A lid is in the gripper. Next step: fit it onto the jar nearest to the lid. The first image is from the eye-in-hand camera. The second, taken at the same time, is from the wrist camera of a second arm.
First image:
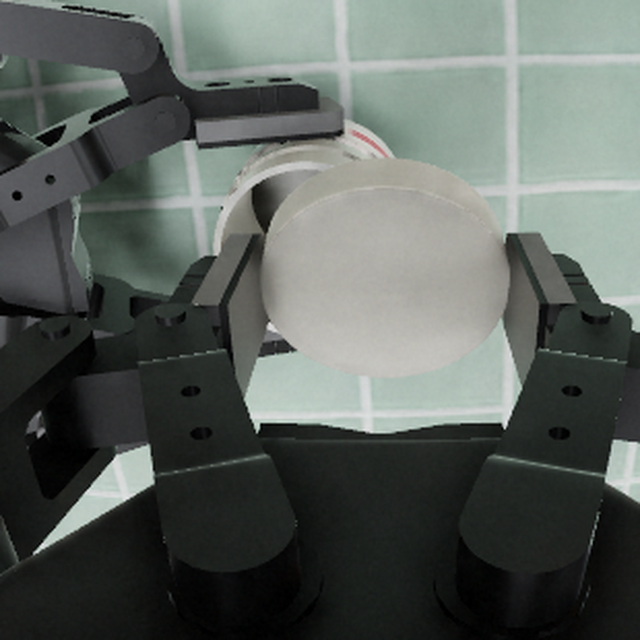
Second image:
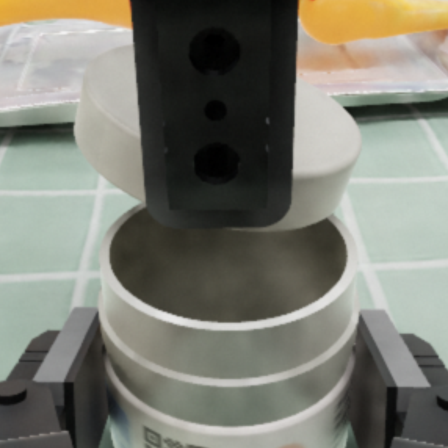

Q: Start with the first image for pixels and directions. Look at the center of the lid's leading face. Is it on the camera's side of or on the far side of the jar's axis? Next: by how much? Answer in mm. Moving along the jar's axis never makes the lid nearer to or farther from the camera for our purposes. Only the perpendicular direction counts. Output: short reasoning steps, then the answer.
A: The first image: leading end at (385, 260), jar at (308, 255)
The second image: leading end at (210, 151), jar at (226, 246)
Let g be the gap along the axis, d the offset away from the first image's camera, and s the offset to the right in the first image
s ≈ 17.5 mm
In the first image it looks -3.0 mm out along the axis: 0.4 g + 0.91 d - 0.11 s = -3.0
In the second image it looks 18.3 mm out along the axis: 0.83 g - 0.08 d + 0.55 s = 18.3
Solving: g = 9.9 mm, d = -5.5 mm
Answer: 5.5 mm to the camera's side
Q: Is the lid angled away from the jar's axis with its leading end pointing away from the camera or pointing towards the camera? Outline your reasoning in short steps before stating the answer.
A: If it were straight, the lid would be seen about 23° from end-on
It's seen about 39° from end-on
Its rear end leans 39 - 23 = 16° away from the camera, so its leading end points towards the camera
Answer: towards
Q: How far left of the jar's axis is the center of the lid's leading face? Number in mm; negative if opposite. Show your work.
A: Leading end at (385, 260), jar at (308, 255)
Gap along the axis ≈ 9.8 mm
Pushed straight on, it lands at (385, 243)
Its miss has a component of 74.5 px right
Scale that way ≈ 4.27 px/mm
Offset = 74.5 / 4.27 = 17.4 mm
Answer: -17.4
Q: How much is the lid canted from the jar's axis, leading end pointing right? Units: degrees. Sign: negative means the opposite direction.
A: -2
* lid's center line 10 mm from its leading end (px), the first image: (384, 289)
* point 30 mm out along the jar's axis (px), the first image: (294, 314)
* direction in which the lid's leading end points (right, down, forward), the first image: [0.01, -0.55, 0.83]
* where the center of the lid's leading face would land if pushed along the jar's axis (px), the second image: (211, 195)
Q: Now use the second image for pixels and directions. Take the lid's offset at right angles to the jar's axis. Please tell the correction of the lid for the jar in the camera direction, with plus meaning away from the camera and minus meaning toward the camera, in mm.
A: -18.1 mm
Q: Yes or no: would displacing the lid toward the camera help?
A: Yes
